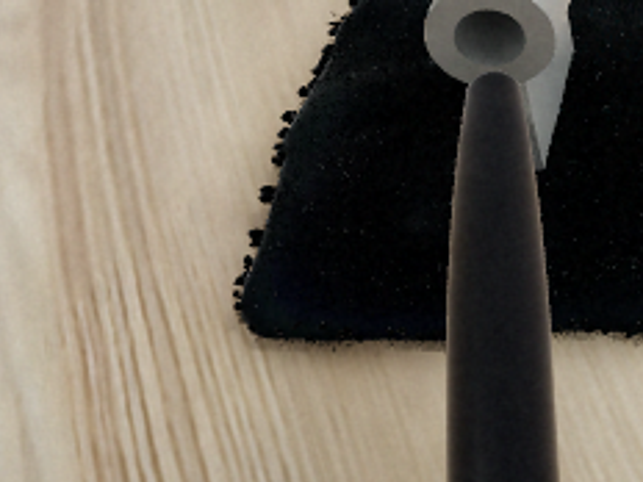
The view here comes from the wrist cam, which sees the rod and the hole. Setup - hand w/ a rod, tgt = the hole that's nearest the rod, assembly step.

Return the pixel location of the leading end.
(493, 85)

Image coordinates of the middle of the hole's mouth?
(489, 38)

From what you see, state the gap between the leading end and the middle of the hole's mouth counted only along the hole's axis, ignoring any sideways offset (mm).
15.8 mm

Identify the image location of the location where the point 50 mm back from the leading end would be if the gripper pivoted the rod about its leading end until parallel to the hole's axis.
(421, 328)

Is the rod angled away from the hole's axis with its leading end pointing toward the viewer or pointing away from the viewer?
Away

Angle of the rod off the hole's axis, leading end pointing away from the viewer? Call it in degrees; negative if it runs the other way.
6

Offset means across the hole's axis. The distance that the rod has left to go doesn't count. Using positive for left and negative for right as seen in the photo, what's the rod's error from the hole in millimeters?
-2.7 mm

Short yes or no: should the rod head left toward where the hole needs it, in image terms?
Yes

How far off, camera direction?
3.2 mm too close to the camera.
